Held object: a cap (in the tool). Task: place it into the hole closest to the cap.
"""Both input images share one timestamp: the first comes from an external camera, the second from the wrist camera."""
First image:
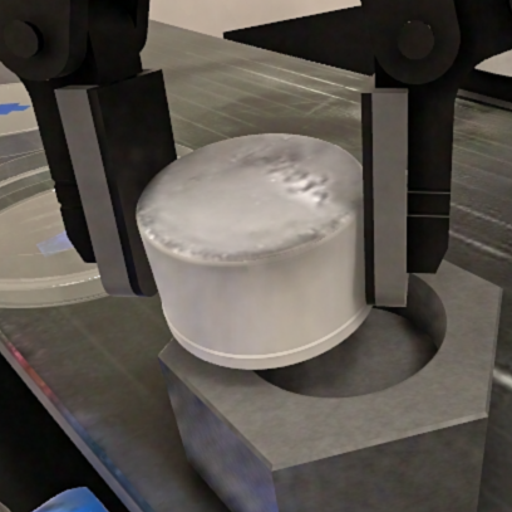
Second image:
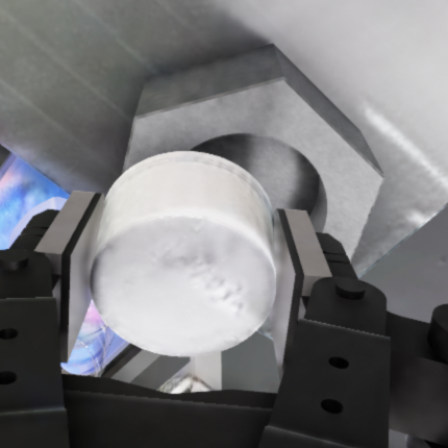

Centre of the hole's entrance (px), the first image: [342, 317]
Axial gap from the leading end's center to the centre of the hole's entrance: 7.7 mm
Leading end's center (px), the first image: [274, 285]
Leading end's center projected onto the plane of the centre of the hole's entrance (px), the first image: [278, 316]
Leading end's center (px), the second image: [187, 225]
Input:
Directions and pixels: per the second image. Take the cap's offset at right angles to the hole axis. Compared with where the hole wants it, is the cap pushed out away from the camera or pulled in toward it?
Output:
Pulled in
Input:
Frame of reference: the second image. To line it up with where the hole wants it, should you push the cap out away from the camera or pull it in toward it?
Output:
Push out
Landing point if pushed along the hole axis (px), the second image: [188, 209]
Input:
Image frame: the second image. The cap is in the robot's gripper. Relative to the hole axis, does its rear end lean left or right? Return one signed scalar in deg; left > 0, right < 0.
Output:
0.5
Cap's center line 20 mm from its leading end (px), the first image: [258, 202]
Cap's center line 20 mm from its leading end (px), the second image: [183, 281]
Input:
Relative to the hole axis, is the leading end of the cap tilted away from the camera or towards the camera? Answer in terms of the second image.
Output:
Towards
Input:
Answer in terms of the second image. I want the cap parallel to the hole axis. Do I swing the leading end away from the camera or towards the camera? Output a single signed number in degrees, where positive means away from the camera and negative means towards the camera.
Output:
6.9
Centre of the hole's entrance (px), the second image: [241, 212]
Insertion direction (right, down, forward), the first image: [0.01, 0.86, 0.51]
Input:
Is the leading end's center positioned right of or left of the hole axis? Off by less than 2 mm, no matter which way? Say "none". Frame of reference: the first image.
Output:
Left
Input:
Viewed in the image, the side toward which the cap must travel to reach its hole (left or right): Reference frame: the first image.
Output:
Right
